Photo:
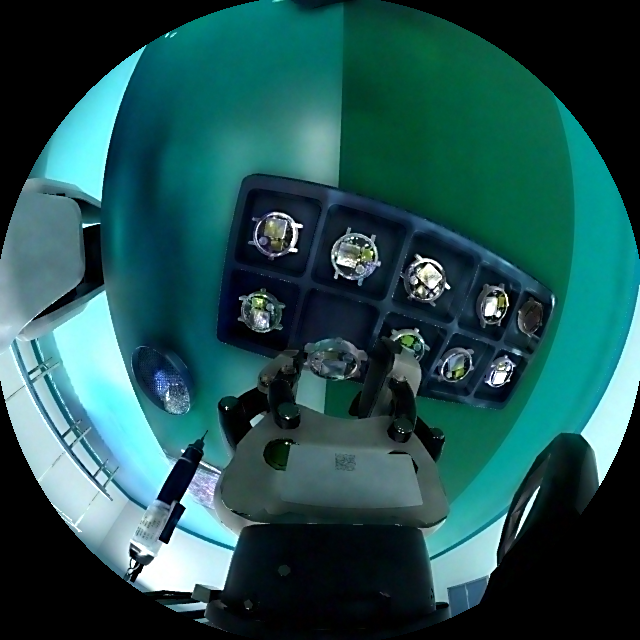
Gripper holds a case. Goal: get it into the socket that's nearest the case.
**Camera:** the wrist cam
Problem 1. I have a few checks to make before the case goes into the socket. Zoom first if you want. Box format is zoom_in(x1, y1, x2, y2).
zoom_in(260, 260, 420, 420)
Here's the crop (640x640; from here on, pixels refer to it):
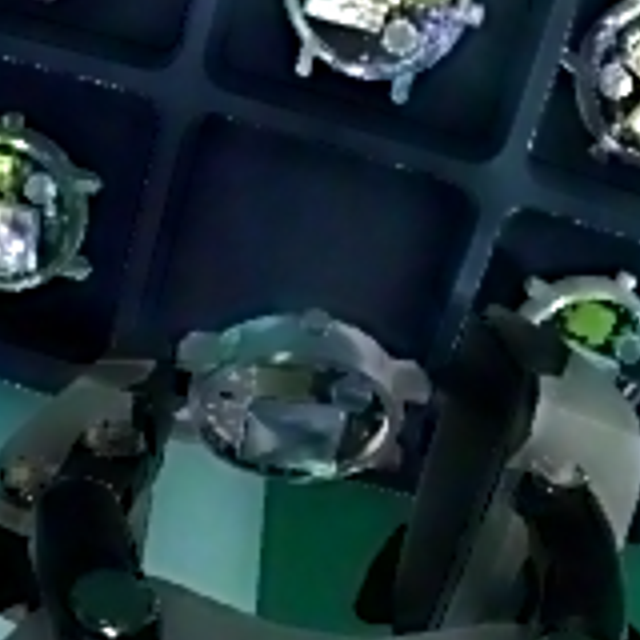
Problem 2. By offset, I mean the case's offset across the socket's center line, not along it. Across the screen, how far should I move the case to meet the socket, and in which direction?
1.4 mm to the left
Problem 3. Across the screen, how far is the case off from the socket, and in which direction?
1.4 mm to the right
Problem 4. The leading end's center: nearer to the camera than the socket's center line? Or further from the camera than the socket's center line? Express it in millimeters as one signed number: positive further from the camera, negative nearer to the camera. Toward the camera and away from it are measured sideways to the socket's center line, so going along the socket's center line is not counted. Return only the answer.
4.0
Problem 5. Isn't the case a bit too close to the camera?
No
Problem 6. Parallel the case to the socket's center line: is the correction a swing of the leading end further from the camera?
Yes
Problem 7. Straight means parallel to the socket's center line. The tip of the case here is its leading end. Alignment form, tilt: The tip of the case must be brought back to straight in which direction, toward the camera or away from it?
The tip must be brought back 21° away from the camera.
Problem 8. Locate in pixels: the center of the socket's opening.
(297, 290)
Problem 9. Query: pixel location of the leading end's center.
(297, 381)
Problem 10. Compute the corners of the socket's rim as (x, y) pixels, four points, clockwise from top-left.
(191, 106), (487, 193), (388, 449), (124, 376)
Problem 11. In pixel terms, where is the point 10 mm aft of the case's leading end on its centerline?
(294, 425)
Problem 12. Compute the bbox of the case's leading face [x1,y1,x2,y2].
[196, 309, 398, 442]
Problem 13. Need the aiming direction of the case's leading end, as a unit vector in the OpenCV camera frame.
[0.09, -0.64, 0.76]
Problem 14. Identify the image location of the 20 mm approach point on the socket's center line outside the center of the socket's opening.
(293, 331)
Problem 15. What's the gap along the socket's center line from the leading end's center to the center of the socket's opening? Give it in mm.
32.1 mm
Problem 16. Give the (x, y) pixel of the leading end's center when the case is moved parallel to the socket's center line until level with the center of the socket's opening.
(303, 308)
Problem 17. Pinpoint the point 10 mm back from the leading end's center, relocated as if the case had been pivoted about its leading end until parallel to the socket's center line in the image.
(294, 409)
